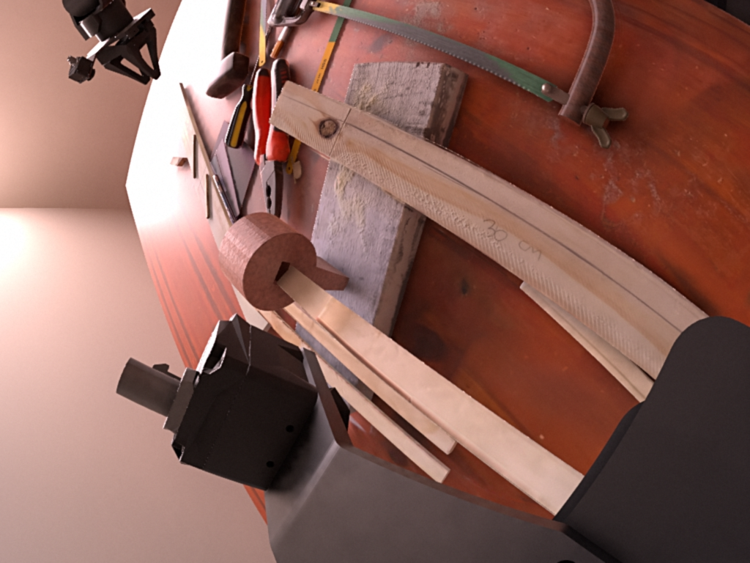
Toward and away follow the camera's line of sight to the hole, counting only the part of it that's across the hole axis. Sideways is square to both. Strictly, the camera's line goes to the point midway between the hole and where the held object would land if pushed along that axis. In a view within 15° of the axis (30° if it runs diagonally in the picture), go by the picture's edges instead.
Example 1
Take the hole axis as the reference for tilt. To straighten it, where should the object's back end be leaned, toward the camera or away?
It should be leaned away from the camera.
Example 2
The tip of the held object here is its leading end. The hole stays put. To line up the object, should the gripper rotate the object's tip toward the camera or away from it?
Rotate the tip 11.0° toward the camera.
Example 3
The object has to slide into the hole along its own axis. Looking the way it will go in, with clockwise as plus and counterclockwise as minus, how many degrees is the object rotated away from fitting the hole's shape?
+27.8°
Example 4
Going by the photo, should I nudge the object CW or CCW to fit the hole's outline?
Nudge it 27.8° CCW.
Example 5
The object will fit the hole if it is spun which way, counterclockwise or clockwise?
counterclockwise
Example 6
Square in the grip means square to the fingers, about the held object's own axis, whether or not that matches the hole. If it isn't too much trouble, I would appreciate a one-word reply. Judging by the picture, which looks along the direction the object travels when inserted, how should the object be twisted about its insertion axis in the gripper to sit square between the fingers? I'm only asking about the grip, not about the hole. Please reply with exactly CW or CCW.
CCW
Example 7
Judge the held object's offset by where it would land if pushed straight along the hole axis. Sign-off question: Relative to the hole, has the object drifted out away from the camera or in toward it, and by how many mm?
Out away from the camera, 4 mm
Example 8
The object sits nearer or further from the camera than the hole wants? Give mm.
Further, 4 mm.
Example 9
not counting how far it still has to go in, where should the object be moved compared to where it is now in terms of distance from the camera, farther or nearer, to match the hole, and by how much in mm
nearer, 4 mm
